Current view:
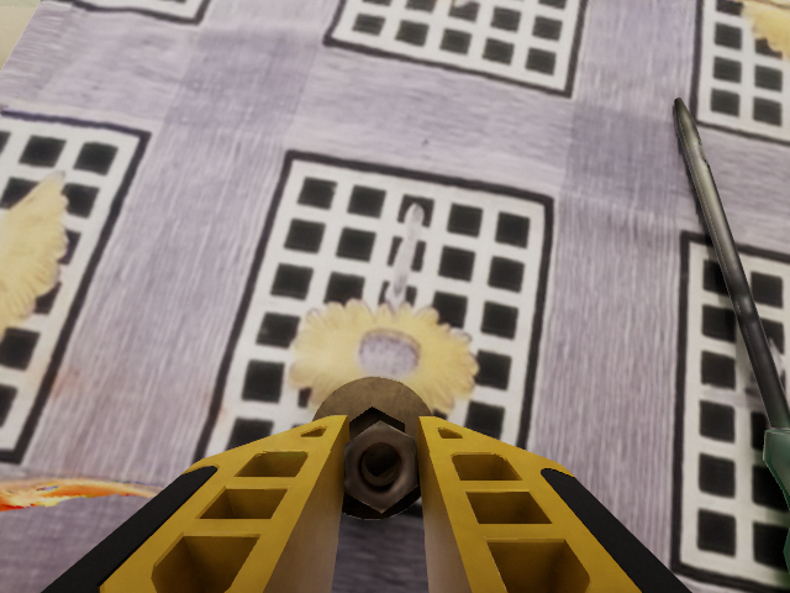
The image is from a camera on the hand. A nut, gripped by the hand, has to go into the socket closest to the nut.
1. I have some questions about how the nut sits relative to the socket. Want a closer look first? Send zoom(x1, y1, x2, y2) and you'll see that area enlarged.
zoom(310, 360, 480, 530)
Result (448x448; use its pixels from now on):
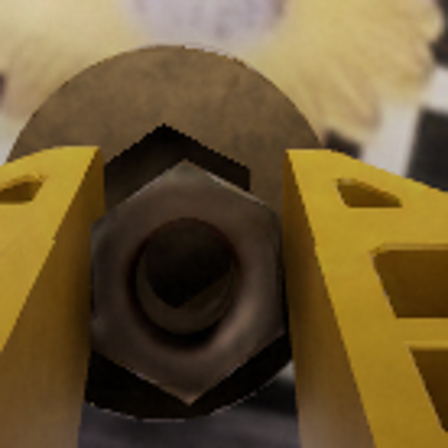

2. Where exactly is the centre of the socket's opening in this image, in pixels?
(166, 227)

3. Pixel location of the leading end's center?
(187, 261)

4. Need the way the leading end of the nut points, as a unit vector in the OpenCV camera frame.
[-0.02, 0.32, 0.95]

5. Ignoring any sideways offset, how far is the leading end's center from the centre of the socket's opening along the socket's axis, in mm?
Can't tell exactly from nearly end-on: roughly 0 to 9 mm. A side view would help.

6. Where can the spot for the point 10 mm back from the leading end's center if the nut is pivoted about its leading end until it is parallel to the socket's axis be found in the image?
(186, 288)

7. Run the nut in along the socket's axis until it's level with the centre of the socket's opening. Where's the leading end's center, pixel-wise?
(188, 255)

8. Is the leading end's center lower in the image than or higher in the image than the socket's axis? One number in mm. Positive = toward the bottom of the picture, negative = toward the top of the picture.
+3.0

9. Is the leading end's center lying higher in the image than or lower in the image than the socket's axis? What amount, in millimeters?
Lower, 3.0 mm

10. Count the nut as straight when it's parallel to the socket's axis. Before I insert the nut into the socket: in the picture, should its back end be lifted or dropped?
Dropped

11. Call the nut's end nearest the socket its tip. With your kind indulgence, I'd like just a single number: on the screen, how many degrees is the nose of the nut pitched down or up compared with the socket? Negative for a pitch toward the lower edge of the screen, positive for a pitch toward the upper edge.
-7°
